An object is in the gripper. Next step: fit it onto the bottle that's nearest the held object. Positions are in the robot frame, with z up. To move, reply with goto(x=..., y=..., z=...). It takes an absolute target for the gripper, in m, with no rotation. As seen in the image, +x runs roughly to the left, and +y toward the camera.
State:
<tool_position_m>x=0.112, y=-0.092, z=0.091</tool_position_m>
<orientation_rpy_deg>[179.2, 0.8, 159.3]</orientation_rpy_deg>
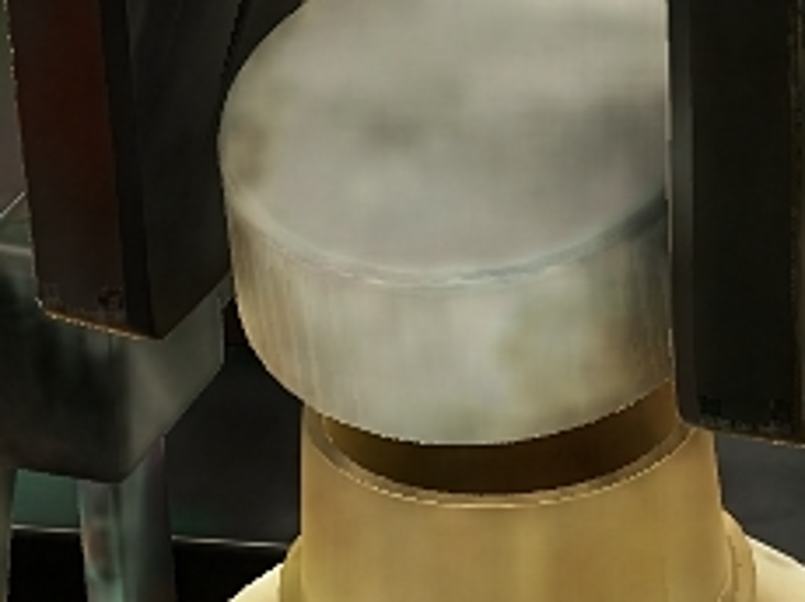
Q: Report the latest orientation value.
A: [179.2, 0.8, 159.3]
